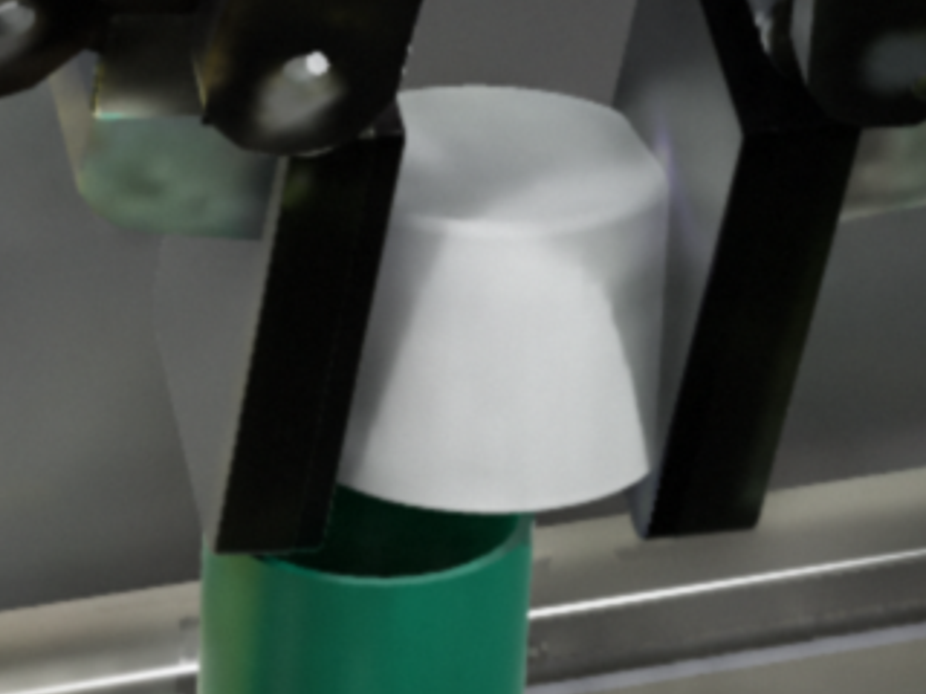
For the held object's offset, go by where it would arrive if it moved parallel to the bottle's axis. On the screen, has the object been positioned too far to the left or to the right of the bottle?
It has been positioned too far to the right.
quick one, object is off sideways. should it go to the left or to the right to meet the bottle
to the left
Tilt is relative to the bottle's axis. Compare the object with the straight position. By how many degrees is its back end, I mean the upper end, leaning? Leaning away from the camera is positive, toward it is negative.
+4.3°
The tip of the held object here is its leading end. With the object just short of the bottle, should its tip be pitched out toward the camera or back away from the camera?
Back away from the camera
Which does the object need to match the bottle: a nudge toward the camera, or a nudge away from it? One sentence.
It needs a nudge toward the camera.
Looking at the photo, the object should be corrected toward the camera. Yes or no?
Yes
